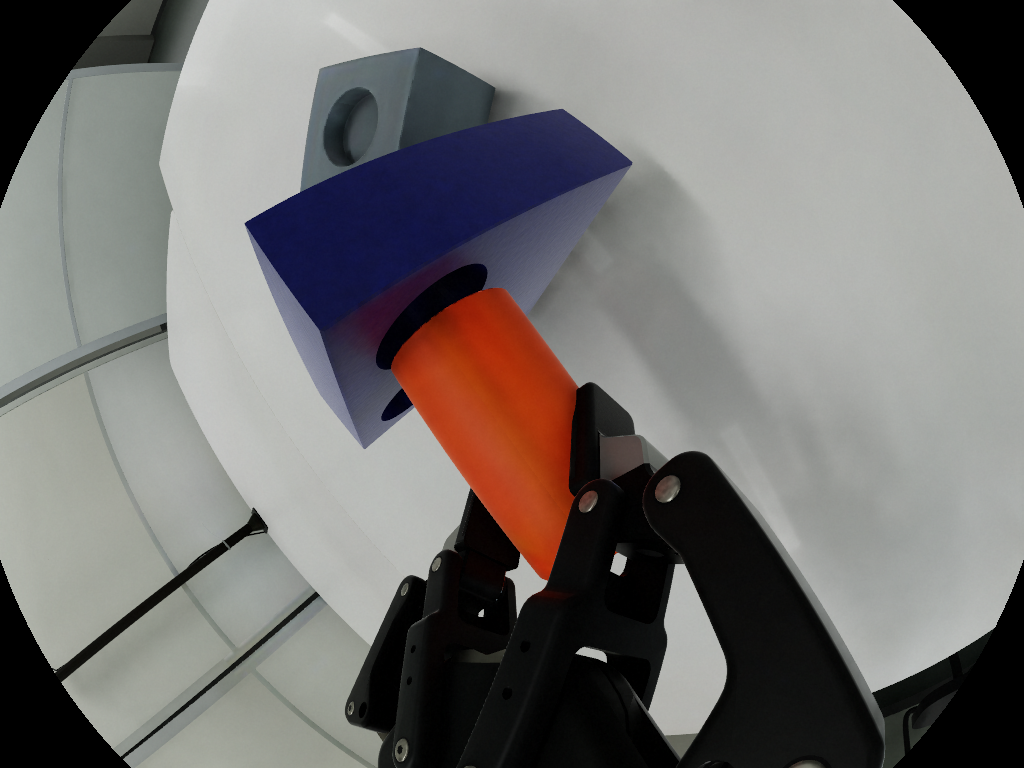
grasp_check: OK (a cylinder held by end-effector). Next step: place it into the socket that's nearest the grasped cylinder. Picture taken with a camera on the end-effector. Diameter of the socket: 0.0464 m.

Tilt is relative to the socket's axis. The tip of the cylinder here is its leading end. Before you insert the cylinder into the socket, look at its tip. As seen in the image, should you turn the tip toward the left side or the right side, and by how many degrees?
The left side, 8 degrees
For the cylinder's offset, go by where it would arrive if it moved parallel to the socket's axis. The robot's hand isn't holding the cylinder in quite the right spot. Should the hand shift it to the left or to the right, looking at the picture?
It should shift it to the left.
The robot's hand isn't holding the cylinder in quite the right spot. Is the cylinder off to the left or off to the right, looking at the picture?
It's off to the right.
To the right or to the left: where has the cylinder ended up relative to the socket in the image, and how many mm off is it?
To the right, 0.9 mm
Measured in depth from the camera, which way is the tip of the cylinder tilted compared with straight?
Away from the camera
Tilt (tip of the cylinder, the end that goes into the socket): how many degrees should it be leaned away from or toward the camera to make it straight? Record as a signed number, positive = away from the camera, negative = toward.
-2°
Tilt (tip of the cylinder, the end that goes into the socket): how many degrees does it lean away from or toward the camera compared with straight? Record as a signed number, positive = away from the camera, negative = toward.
2°
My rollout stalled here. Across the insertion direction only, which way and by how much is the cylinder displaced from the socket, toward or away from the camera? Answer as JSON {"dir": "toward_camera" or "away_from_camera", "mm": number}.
{"dir": "away_from_camera", "mm": 3.5}
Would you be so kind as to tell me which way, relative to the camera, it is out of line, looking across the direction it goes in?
Away from the camera
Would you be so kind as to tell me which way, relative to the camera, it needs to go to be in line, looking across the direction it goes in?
Toward the camera
